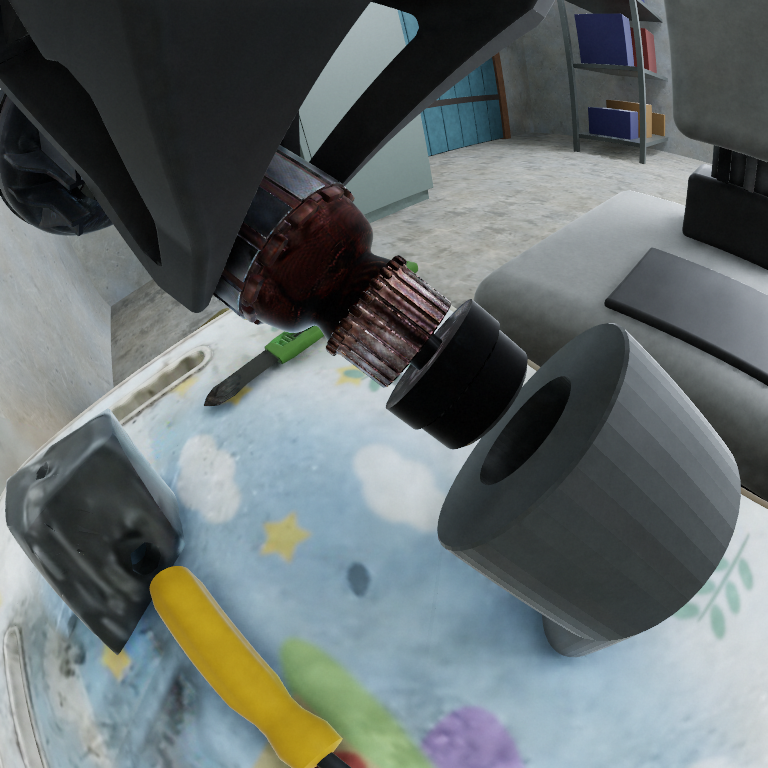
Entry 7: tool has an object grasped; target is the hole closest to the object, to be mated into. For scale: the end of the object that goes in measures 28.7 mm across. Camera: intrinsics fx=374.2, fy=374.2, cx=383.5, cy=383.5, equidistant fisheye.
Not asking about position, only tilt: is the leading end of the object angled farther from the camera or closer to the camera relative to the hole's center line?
farther

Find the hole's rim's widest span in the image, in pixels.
136 px

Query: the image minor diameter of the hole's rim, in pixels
40 px

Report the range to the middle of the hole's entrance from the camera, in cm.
8.4 cm

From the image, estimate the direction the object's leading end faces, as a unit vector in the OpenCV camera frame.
[0.79, 0.60, 0.08]

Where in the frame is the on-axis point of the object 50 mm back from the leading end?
(302, 258)

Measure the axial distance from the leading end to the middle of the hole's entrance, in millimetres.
10.1 mm

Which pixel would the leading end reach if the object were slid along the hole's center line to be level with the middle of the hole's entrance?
(523, 430)

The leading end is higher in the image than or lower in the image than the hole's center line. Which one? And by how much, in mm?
lower, 0.3 mm

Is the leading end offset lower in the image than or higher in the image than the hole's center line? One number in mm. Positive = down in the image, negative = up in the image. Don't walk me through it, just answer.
0.3

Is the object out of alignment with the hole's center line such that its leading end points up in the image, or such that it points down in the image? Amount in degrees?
0 degrees

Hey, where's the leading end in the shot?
(488, 401)

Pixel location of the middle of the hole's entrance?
(523, 429)
